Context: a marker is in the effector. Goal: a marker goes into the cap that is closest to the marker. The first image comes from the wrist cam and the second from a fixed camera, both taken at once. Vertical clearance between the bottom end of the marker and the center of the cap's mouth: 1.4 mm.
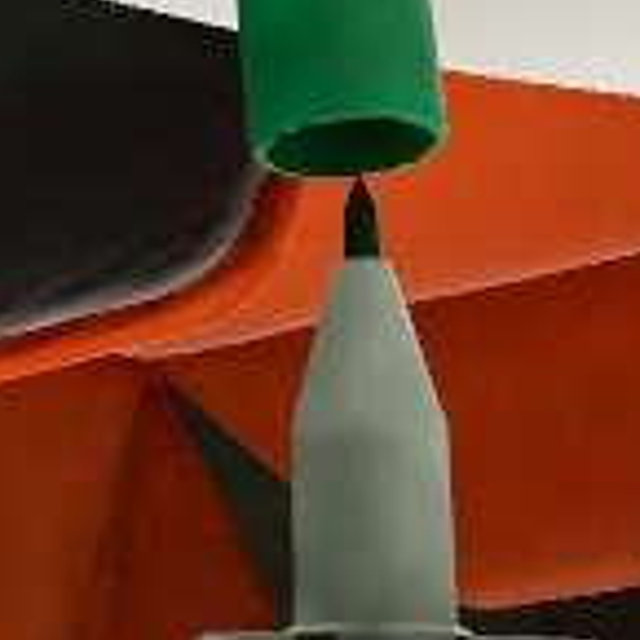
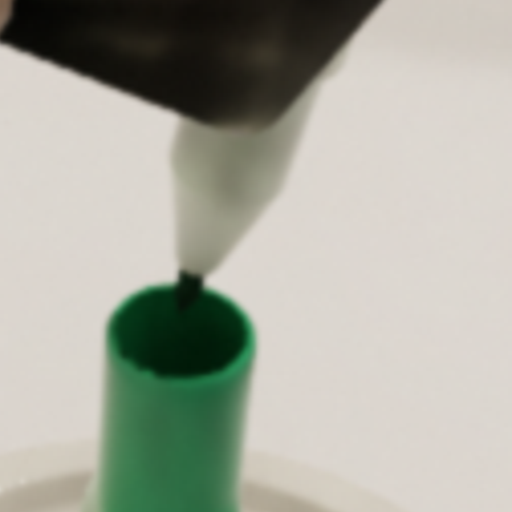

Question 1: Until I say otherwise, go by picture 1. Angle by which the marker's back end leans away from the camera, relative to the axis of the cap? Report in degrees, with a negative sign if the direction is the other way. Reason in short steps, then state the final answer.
If it were straight, the marker would be seen about 71° from end-on
It's seen about 80° from end-on
Its back end leans 80 - 71 = 9° farther from the camera, so its leading end points closer to the camera
Answer: 9
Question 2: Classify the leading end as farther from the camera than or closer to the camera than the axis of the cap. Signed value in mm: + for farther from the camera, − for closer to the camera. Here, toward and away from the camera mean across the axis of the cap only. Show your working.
Picture 1: leading end at (358, 171), cap at (349, 147)
Picture 2: leading end at (179, 314), cap at (181, 331)
Let g be the gap along the axis, d the offset away from picture 1's camera, and s the offset to the right in picture 1
s ≈ 0.3 mm
In picture 1 it looks 1.3 mm out along the axis: 0.94 g + 0.33 d = 1.3
In picture 2 it looks -0.2 mm across the axis (right is positive): 0.84 d - 0.54 s = -0.2
Solving: g = 1.4 mm, d = 0.0 mm
Answer: 0.0
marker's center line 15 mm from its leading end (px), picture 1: (369, 446)
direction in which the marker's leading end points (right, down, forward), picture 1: [0.01, -0.97, 0.24]
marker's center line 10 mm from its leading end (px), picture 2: (214, 208)
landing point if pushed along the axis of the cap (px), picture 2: (178, 328)
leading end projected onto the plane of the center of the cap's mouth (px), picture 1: (355, 146)
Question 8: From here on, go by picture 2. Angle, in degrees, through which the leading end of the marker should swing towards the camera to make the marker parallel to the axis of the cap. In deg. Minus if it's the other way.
-1
